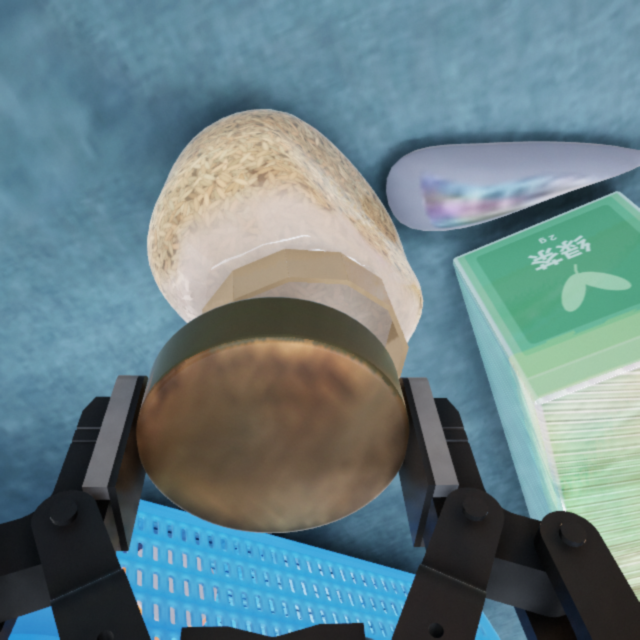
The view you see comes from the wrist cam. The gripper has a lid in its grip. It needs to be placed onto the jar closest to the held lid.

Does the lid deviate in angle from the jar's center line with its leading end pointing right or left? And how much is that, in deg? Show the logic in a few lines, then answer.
Leading end at (275, 400)
10 mm back along its center line: (275, 426)
If it were straight, that would be at (277, 427)
The difference has a component of 2.5 px left
At about 4.01 px/mm, that's 2.5 / 4.01 = 0.6 mm
Its tail end leans asin(0.6 / 10) = 3° that way, so its leading end points right
=> Right, 3°
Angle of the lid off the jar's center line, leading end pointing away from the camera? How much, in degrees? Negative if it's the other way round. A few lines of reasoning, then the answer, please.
If it were straight, the lid would be seen about 44° from end-on
It's seen about 41° from end-on
Its tail end leans 44 - 41 = 3° closer to the camera, so its leading end points farther from the camera
=> +3
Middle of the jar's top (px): (304, 365)
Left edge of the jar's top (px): (199, 379)
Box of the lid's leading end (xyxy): [148, 294, 398, 484]
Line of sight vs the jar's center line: 41°
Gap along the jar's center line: 11.7 mm
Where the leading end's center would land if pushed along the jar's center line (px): (272, 371)
